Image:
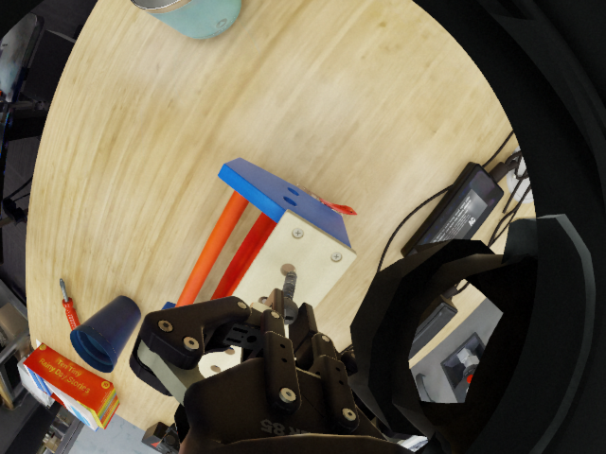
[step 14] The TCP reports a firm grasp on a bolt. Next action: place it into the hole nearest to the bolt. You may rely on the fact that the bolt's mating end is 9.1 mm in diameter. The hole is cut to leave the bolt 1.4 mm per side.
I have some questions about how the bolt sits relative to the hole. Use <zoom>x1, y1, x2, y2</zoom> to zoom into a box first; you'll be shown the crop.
<zoom>250, 230, 350, 330</zoom>
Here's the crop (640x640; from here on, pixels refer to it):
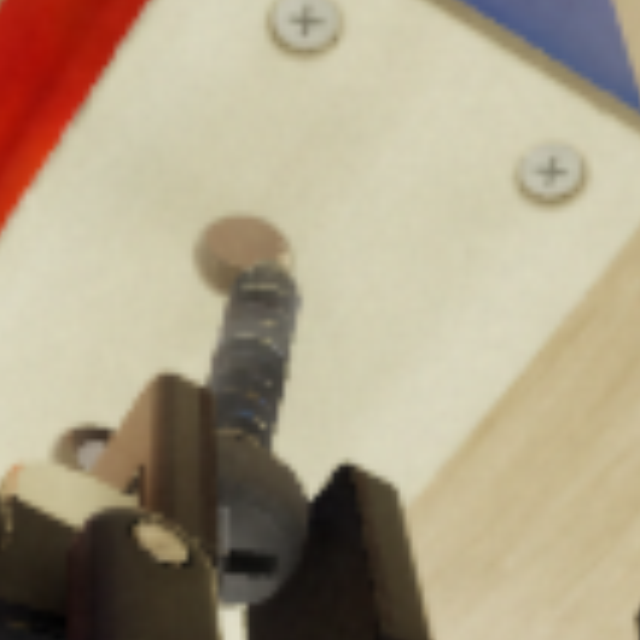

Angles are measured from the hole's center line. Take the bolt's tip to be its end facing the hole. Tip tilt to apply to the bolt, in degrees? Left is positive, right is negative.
+2.5°

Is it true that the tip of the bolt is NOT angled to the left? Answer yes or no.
yes

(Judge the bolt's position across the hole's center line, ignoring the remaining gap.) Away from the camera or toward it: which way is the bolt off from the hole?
toward

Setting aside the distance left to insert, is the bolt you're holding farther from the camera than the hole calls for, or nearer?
Nearer

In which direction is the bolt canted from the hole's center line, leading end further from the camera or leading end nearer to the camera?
nearer

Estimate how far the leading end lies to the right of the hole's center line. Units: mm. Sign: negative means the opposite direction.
3.7

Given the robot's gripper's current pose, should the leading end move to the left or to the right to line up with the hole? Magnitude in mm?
left, 3.7 mm

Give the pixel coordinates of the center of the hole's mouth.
[243, 259]

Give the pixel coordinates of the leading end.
[269, 277]

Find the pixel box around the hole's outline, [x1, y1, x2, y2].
[197, 218, 289, 299]

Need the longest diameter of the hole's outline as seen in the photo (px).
93 px

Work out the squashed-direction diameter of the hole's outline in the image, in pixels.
80 px

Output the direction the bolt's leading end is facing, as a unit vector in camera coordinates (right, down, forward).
[0.10, -0.44, 0.89]

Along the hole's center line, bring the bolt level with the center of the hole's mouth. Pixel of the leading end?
[275, 240]

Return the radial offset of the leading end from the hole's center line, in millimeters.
5.2 mm

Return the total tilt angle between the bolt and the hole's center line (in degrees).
7.3 deg
